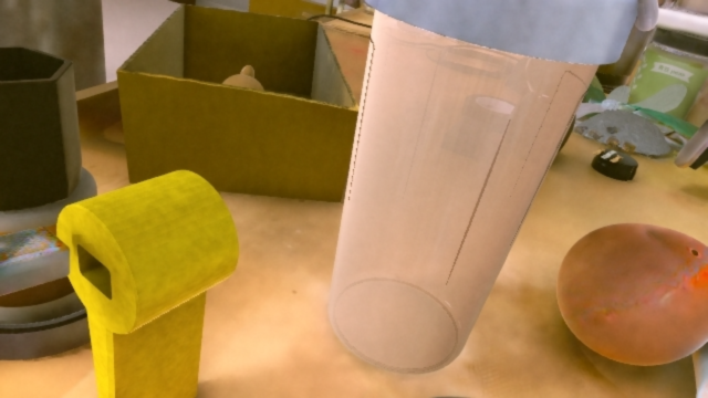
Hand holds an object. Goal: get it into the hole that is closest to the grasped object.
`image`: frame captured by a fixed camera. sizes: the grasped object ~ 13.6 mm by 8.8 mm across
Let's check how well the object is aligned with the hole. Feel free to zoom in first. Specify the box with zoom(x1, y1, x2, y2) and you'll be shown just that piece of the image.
zoom(0, 140, 220, 360)
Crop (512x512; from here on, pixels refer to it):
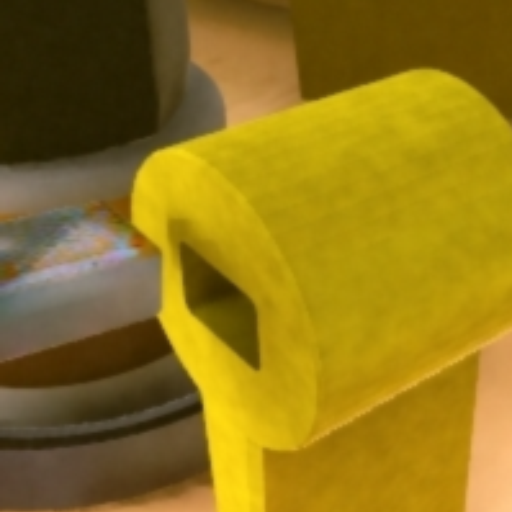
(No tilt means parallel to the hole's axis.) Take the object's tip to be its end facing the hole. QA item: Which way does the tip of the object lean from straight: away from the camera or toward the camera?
The tip leans 2° away from the camera.
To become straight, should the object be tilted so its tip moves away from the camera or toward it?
It should be tilted so its tip moves toward the camera.
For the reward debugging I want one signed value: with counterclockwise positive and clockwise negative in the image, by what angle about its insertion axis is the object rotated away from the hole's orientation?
4°
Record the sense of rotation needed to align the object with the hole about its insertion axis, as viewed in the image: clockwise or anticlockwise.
clockwise
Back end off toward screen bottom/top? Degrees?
Toward screen top, 7°
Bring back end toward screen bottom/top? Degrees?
Toward screen bottom, 7°
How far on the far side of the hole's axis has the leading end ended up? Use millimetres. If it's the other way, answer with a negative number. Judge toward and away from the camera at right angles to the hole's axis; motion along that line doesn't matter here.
0.4
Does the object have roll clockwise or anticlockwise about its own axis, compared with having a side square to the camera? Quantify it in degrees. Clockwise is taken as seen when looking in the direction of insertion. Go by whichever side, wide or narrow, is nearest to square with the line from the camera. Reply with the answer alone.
Clockwise, 33°
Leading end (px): (136, 255)
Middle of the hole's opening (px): (219, 305)
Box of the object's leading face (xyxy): [106, 194, 167, 317]
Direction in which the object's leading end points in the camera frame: [0.60, -0.19, 0.78]
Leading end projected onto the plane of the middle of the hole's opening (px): (185, 237)
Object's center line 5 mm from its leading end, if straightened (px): (88, 273)
